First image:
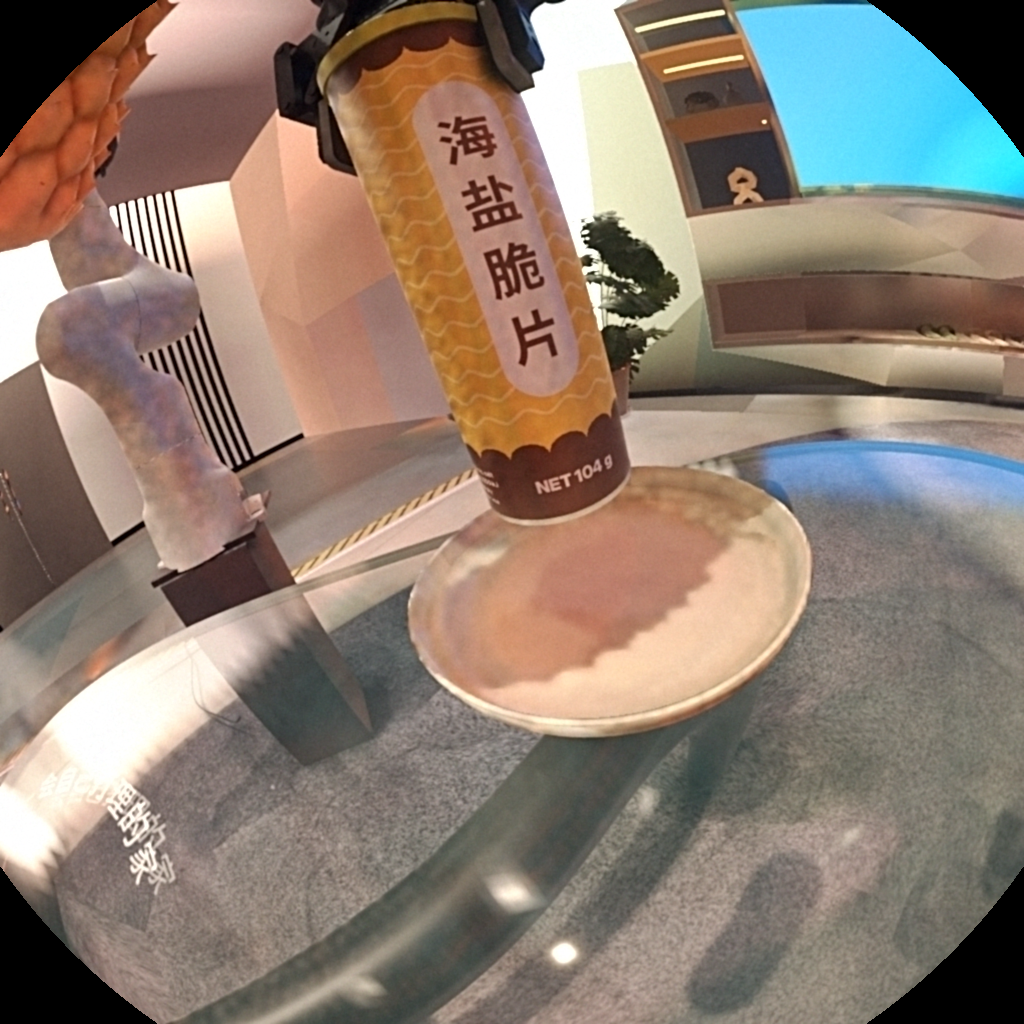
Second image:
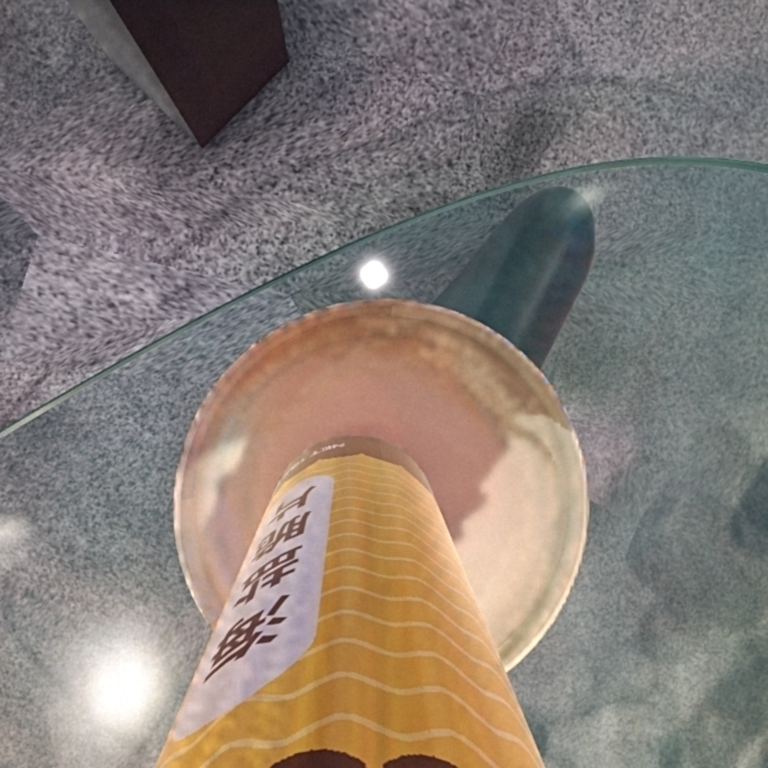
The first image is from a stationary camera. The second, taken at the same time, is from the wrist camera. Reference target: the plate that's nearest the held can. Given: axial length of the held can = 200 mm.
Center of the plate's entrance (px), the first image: (602,549)
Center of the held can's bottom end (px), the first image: (558,479)
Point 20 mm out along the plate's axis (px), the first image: (595,513)
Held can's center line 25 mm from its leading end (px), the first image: (544,431)
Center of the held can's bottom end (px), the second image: (353,515)
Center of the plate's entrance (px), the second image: (385,506)
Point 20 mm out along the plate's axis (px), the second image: (387,515)
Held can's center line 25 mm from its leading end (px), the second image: (353,537)
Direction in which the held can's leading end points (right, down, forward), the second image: [-0.05, -0.13, 0.99]
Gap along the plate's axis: 36.8 mm
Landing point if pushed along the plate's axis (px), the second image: (353,498)
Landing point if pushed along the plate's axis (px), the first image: (574,546)
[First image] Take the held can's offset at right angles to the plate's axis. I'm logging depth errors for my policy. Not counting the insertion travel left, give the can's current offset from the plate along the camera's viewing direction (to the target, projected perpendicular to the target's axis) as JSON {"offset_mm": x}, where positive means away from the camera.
{"offset_mm": 8.2}
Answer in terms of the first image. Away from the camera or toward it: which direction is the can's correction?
Toward the camera.
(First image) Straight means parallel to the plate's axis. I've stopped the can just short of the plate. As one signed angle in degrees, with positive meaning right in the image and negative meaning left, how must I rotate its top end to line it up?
3°
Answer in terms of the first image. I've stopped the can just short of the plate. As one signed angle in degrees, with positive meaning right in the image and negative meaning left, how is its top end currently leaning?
-3°
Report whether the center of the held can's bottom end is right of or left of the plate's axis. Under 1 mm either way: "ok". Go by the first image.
Left
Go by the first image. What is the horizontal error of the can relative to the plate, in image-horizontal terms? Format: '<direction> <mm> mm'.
left 13.2 mm
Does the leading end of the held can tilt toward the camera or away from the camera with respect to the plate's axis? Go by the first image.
Away
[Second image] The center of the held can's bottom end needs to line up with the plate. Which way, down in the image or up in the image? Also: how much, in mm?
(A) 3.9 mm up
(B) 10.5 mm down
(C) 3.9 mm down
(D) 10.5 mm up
C
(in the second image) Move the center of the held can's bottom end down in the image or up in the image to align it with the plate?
Down
